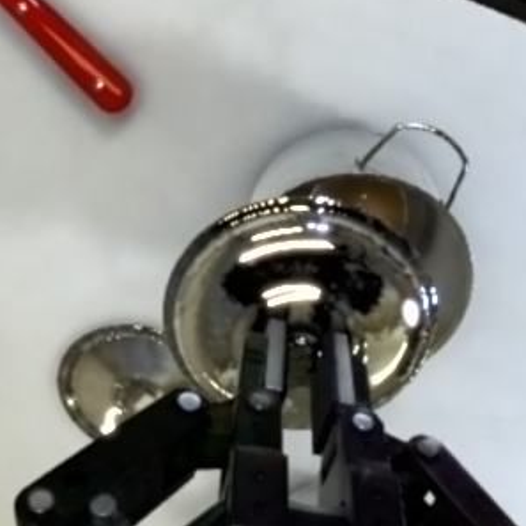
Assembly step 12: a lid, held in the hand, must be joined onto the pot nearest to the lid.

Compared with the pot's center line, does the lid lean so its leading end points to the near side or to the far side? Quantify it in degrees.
0 deg
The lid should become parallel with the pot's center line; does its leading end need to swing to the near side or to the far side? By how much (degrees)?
0 deg
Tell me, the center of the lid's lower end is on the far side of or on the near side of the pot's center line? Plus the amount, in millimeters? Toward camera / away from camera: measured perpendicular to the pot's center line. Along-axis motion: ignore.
near side, 3.1 mm
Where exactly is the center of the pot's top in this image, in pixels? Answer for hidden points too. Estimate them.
(353, 288)
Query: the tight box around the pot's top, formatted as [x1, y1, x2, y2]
[230, 173, 474, 384]
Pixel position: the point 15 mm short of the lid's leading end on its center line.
(299, 351)
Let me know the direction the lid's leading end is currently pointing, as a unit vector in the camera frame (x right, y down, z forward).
[-0.05, -0.58, 0.81]
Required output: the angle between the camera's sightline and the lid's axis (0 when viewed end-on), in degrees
33 deg
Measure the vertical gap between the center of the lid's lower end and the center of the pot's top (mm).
28.7 mm
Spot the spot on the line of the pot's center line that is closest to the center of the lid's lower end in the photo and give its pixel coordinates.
(359, 329)
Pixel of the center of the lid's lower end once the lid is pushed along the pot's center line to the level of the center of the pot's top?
(300, 284)
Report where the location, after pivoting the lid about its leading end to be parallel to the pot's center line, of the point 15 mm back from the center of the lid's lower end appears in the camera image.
(299, 351)
